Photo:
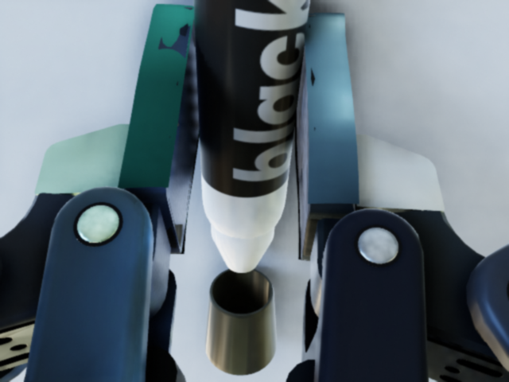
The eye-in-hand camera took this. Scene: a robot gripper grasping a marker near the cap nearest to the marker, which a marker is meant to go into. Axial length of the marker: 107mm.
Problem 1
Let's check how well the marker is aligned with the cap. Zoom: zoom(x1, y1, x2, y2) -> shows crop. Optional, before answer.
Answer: zoom(120, 72, 430, 382)
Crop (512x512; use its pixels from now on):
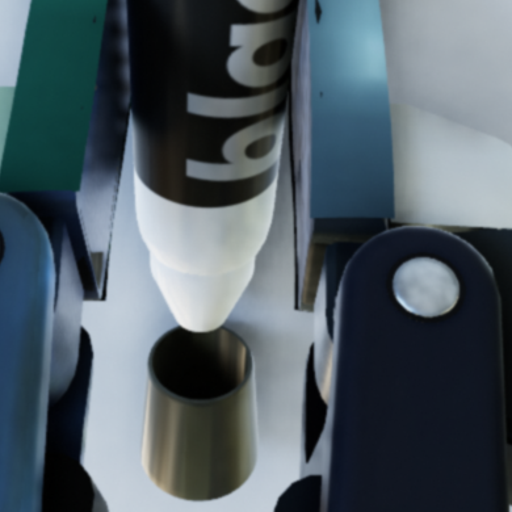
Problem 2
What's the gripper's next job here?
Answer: Tilt the marker's rear end 3° further from the camera, pivoting on its leading end. Move the marker 2 mm nearer to the camera. Then slide it straight in.
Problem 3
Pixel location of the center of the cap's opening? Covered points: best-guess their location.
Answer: (200, 360)
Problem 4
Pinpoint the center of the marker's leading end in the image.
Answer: (200, 310)
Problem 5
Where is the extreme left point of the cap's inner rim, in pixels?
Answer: (151, 360)
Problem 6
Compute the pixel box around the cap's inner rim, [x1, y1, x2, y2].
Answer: [152, 324, 248, 399]
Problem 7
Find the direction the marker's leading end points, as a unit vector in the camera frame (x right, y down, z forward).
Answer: [-0.04, 0.75, 0.66]
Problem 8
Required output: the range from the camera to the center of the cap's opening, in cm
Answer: 12.9 cm
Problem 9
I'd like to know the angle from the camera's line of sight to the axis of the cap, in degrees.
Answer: 40°
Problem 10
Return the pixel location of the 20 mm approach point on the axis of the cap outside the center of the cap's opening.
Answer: (201, 263)
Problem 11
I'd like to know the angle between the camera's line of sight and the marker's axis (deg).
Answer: 41°
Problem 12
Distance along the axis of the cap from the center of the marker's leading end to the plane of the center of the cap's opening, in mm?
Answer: 8 mm
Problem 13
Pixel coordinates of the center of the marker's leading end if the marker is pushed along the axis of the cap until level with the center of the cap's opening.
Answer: (200, 349)
